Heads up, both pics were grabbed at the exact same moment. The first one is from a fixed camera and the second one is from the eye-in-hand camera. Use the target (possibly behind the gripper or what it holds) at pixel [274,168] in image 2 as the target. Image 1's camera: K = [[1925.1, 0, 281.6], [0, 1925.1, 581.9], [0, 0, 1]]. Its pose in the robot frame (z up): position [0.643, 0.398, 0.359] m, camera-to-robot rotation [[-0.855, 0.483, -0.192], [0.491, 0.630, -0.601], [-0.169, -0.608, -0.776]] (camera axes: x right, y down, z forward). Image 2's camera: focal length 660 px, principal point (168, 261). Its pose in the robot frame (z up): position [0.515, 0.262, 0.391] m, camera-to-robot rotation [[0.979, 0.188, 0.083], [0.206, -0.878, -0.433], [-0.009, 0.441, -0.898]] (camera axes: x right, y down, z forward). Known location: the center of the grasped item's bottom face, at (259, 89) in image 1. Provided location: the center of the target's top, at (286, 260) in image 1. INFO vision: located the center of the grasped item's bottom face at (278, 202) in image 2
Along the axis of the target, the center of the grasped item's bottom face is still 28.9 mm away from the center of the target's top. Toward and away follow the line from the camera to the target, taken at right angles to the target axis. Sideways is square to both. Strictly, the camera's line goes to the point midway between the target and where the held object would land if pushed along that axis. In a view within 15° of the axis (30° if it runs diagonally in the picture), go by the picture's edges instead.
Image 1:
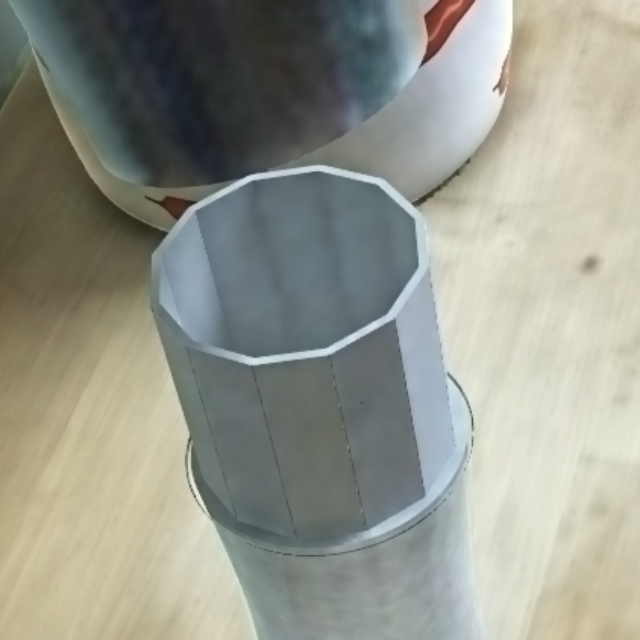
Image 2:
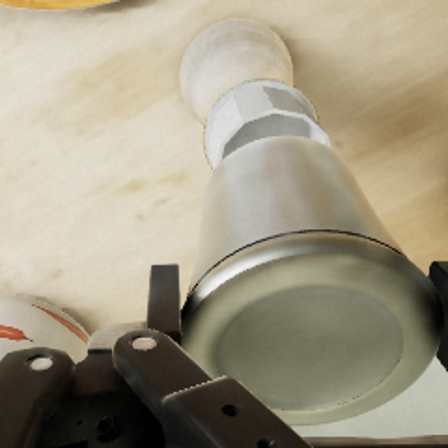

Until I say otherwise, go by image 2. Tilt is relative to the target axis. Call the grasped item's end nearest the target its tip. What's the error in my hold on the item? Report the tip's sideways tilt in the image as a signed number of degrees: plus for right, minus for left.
6.2°
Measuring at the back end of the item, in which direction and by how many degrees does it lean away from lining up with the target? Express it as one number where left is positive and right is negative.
+6.2°
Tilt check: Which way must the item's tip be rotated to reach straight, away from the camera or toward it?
The tip must be rotated 13.1° away from the camera.
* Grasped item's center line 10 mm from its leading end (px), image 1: (234, 23)
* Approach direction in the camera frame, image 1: [0.17, 0.61, 0.78]
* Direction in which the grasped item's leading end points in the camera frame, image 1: [0.33, 0.72, 0.61]
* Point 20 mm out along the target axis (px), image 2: (283, 188)
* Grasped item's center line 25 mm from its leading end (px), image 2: (288, 252)
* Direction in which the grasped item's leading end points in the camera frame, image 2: [0.01, -0.65, 0.76]
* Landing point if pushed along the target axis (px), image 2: (266, 172)
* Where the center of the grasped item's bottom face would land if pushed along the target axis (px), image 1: (294, 246)
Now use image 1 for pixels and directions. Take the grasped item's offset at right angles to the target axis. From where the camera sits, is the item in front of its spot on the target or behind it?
behind
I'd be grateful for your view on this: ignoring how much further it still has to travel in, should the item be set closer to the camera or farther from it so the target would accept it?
closer
